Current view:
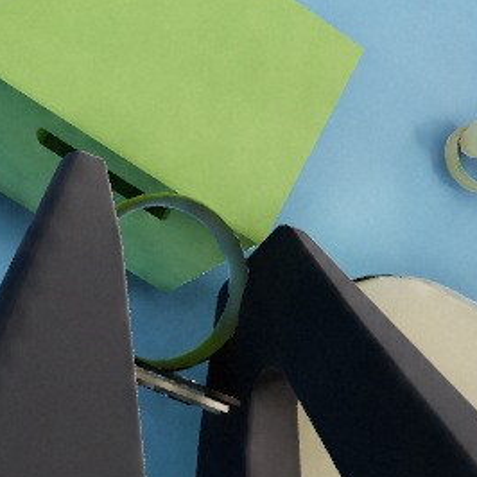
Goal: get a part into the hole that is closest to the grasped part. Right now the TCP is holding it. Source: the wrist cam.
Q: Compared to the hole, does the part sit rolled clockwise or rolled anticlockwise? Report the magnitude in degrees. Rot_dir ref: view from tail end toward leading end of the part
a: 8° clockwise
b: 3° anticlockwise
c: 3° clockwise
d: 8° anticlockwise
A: a
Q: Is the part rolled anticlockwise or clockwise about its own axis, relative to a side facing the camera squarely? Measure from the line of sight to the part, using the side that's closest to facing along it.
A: clockwise
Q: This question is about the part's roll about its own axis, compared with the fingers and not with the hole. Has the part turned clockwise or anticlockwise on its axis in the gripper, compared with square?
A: anticlockwise
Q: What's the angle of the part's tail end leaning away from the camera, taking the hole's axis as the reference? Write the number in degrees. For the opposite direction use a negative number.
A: 5
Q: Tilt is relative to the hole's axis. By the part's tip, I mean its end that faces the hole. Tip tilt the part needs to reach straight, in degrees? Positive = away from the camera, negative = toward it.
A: +5°
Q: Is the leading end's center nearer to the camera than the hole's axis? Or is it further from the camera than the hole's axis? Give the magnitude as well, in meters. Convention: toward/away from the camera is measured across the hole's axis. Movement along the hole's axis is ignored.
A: nearer, 0.0130 m
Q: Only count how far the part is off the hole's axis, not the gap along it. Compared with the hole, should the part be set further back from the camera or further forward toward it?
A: Further back
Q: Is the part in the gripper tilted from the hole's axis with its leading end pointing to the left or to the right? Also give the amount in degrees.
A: left, 8°
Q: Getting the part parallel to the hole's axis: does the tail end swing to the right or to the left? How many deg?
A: left, 8°
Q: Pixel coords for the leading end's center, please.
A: [196, 202]
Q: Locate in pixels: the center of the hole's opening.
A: [104, 176]
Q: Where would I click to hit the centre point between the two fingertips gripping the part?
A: [169, 229]
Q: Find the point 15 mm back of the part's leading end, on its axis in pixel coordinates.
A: [146, 324]
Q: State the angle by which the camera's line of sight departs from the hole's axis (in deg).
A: 70°
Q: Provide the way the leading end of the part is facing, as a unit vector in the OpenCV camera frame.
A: [0.37, -0.91, 0.22]
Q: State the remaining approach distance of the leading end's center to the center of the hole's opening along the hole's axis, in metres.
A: 0.0013 m
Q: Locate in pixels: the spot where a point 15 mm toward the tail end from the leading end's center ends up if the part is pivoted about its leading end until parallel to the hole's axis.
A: [130, 315]
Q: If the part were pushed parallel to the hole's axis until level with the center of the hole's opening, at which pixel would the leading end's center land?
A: [202, 192]
